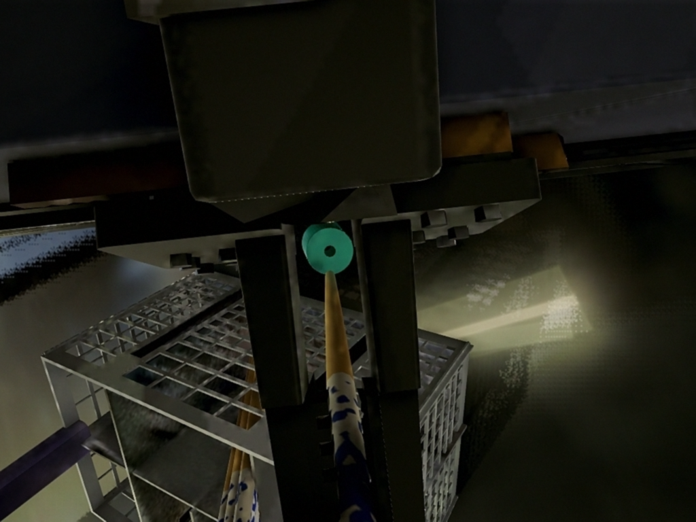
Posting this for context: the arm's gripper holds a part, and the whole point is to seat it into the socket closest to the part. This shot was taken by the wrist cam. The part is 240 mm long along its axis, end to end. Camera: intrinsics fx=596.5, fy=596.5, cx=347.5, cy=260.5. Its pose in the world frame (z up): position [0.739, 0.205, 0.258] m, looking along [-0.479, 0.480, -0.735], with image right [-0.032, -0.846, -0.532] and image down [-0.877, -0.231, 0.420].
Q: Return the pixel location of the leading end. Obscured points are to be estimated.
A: (329, 274)
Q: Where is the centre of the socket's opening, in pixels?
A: (329, 251)
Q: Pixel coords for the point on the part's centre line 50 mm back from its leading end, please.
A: (332, 297)
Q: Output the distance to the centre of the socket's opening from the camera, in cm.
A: 30.9 cm
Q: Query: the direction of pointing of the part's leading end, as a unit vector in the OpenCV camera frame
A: [-0.05, -0.17, 0.98]
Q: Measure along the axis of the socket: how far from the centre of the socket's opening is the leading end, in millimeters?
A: Can't tell exactly when looking along the axis: about 0 to 22 mm. A side view would settle it.
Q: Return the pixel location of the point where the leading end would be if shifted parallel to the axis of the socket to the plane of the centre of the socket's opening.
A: (326, 269)
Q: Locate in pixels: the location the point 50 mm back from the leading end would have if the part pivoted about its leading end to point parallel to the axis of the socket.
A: (343, 297)
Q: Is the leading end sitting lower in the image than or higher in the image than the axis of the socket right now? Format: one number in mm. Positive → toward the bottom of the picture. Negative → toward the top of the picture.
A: 10
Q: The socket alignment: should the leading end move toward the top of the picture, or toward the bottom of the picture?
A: Up
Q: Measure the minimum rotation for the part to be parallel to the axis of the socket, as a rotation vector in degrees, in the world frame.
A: [5, 1, -1]
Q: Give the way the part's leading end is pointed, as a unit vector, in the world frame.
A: [-0.32, 0.55, -0.77]
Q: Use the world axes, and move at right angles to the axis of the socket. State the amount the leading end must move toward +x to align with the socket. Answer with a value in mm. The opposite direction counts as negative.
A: 9
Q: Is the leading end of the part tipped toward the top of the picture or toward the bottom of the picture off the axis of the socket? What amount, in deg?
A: 0 degrees
